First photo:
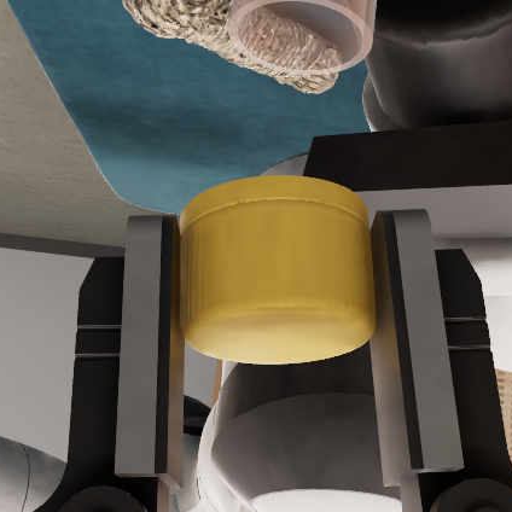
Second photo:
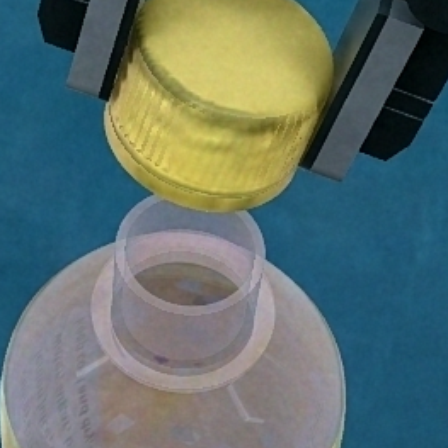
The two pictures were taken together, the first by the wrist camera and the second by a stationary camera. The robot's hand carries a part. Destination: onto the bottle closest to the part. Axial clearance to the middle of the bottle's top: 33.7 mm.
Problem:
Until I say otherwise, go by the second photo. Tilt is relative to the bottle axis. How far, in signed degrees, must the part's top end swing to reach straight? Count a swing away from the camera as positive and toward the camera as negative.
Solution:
-7°
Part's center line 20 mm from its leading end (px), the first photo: [278, 338]
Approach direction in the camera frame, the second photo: [-0.05, 0.51, 0.86]
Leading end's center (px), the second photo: [202, 132]
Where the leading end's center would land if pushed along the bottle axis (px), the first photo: [296, 38]
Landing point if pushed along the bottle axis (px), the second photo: [186, 248]
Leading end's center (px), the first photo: [274, 221]
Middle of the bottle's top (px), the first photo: [299, 39]
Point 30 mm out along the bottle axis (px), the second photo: [204, 147]
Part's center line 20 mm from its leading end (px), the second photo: [237, 43]
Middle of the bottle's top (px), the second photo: [190, 249]
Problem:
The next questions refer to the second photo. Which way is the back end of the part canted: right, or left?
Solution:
It's canted right.
